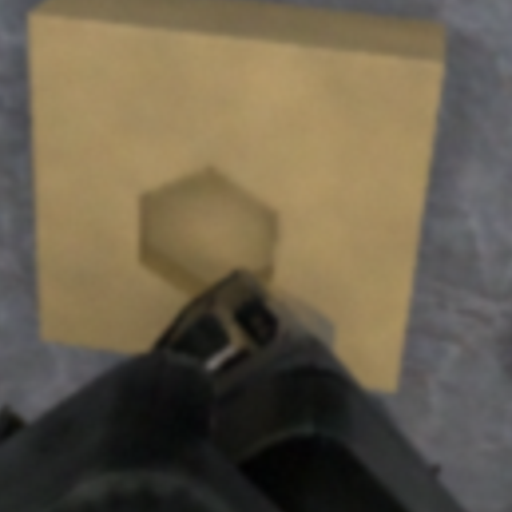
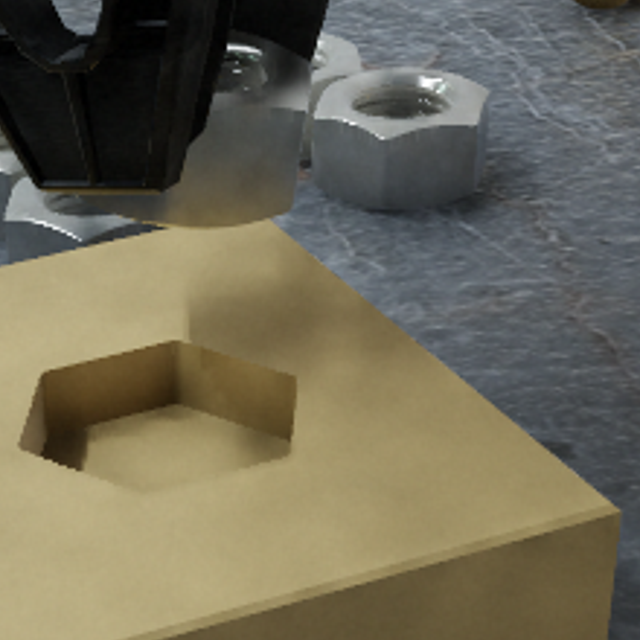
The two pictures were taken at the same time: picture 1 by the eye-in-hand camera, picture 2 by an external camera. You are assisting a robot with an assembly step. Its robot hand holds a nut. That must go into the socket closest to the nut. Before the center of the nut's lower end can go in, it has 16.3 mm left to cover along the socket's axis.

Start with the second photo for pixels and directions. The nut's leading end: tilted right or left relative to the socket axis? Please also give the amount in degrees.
8° left
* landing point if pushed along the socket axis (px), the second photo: (183, 326)
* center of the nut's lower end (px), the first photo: (270, 338)
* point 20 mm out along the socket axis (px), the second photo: (153, 227)
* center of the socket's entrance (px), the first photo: (206, 238)
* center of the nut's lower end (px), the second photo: (178, 183)
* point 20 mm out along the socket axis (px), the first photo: (181, 292)
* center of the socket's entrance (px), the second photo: (160, 412)

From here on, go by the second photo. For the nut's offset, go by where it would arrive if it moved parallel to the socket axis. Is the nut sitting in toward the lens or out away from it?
out
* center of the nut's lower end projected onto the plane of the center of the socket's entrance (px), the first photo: (283, 291)

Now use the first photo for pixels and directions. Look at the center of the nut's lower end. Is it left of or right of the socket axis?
right

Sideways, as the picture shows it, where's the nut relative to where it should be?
Too far right
